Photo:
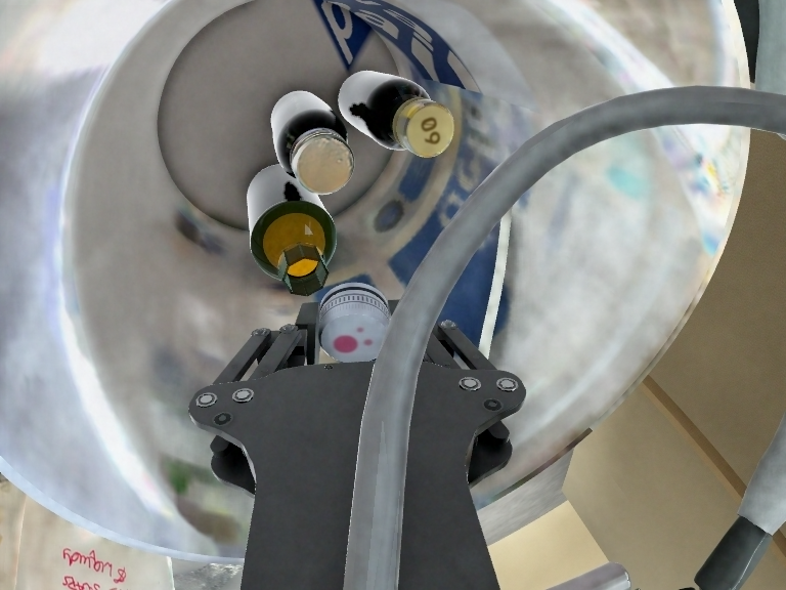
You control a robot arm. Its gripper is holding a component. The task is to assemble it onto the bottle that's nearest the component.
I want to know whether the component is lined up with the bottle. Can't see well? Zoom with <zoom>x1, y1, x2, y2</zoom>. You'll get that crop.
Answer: <zoom>220, 160, 400, 340</zoom>
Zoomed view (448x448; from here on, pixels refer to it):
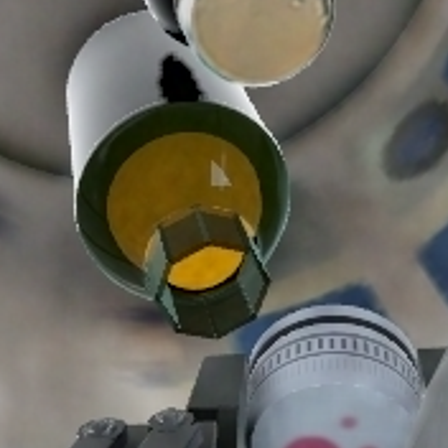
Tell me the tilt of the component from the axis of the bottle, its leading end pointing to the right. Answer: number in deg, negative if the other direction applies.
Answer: +15
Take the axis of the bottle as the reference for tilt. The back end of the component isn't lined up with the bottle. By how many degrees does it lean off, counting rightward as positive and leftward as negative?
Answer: -15°
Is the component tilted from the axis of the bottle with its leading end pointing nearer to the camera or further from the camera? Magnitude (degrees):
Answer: Further, 3°
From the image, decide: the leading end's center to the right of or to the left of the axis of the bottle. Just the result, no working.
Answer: Right
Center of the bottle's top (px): [213, 291]
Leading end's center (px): [333, 374]
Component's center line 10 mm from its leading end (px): [334, 412]
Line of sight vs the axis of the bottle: 34°
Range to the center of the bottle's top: 19.3 cm
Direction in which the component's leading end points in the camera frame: [-0.09, -0.60, 0.79]
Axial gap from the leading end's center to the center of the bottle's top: 35 mm
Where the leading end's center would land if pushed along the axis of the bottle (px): [286, 270]
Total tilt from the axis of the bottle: 15°
